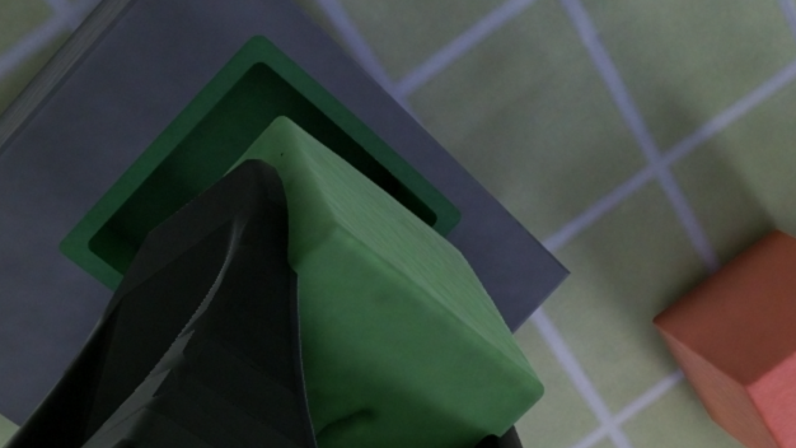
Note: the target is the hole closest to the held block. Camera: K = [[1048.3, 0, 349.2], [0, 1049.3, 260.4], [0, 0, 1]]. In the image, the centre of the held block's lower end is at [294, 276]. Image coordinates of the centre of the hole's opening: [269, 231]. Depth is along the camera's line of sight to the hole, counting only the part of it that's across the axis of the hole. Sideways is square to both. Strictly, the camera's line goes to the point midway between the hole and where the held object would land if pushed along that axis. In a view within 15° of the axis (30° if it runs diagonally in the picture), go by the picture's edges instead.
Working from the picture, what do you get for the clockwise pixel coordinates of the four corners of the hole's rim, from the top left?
[261, 49], [440, 218], [276, 393], [84, 246]
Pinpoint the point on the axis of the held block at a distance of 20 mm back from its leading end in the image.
[323, 349]
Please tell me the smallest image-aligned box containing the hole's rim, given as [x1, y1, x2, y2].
[84, 49, 440, 393]
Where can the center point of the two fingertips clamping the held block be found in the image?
[326, 281]
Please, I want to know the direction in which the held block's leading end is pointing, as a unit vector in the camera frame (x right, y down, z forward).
[-0.22, -0.43, 0.87]
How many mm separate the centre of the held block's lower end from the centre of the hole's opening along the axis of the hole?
21.8 mm
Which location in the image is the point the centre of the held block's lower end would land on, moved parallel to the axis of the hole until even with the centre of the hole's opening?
[267, 229]
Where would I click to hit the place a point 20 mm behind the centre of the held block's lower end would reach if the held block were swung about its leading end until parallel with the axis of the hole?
[327, 332]
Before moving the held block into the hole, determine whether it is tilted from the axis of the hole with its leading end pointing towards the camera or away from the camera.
towards
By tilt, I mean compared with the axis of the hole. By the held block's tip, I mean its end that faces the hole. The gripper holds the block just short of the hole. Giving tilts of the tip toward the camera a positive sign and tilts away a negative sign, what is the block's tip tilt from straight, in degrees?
+5.5°
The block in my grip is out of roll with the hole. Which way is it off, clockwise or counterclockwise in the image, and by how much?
Counterclockwise, by 2.4°.
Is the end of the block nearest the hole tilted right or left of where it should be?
right
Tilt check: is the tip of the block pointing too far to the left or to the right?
right
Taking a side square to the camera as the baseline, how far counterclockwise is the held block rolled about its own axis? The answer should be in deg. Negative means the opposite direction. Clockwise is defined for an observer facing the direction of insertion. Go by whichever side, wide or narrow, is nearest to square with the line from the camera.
28.3
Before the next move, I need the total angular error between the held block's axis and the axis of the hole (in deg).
6.8
